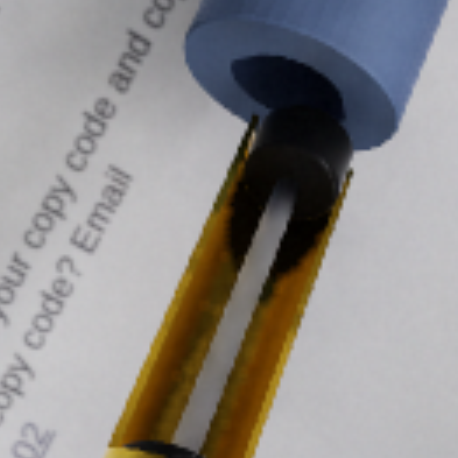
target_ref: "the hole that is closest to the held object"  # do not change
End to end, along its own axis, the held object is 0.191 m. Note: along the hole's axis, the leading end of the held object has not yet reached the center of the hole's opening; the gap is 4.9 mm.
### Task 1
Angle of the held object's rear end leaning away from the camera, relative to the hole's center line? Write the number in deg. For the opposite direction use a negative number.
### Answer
-23

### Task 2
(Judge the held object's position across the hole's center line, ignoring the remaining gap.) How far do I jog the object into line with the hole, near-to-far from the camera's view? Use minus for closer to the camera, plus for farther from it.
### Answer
-4.4 mm

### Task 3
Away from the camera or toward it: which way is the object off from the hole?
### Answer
away

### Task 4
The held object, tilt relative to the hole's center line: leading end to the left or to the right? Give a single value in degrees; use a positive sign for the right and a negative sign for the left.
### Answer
0
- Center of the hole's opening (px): [289, 90]
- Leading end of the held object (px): [304, 141]
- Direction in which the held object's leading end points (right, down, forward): [0.29, -0.76, 0.58]
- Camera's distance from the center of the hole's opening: 20.4 cm
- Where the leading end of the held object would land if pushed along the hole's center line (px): [315, 115]
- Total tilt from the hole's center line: 23 degrees
